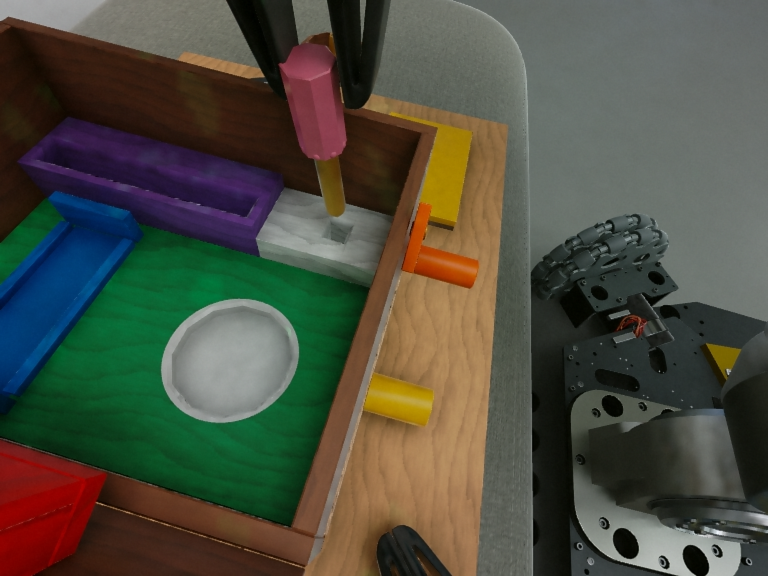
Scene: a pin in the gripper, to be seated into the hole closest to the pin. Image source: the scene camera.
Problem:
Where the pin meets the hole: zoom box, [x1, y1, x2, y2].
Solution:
[280, 120, 420, 260]
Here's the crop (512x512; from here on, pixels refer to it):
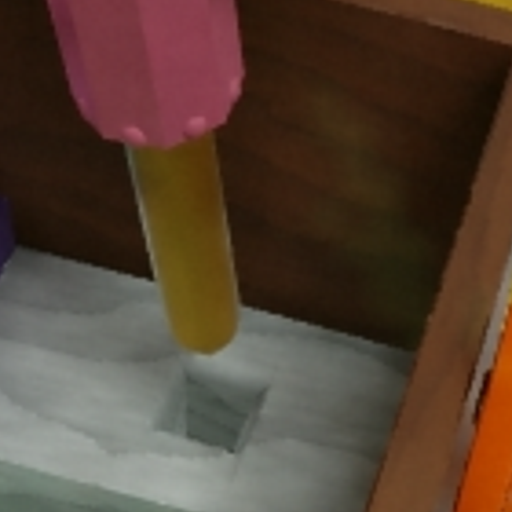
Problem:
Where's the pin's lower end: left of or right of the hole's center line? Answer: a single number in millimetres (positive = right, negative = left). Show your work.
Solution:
Bottom at [207, 341], hole at [209, 404]
Gap along the axis ≈ 8.9 mm
Pushed straight in, it lands at [207, 406]
Its miss has a component of 2.2 px left
Scale that way ≈ 10.9 px/mm
Offset = 2.2 / 10.9 = 0.2 mm
Final answer: -0.2
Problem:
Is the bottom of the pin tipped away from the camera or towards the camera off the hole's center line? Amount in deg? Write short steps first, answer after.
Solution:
If it were straight, the pin would be seen about 42° from end-on
It's seen about 37° from end-on
Its top leans 42 - 37 = 5° towards the camera, so its bottom points away from the camera
Final answer: 5° away
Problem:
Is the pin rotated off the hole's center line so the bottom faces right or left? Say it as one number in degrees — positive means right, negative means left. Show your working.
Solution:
Bottom at [207, 341]
30 mm back along its center line: [157, 80]
If it were straight, that would be at [211, 51]
The difference has a component of 53.2 px left
At about 14.5 px/mm, that's 53.2 / 14.5 = 3.7 mm
Its top leans asin(3.7 / 30) = 7° that way, so its bottom points right
Final answer: 7
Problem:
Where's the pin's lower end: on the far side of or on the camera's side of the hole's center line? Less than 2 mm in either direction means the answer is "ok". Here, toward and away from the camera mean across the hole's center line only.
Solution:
ok
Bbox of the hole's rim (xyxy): [151, 360, 265, 449]
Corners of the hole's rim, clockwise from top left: [181, 360], [265, 383], [238, 449], [151, 426]
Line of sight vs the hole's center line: 40°
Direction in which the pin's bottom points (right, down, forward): [0.01, 0.44, 0.90]
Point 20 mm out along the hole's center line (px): [211, 246]
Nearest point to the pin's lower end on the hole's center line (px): [210, 339]
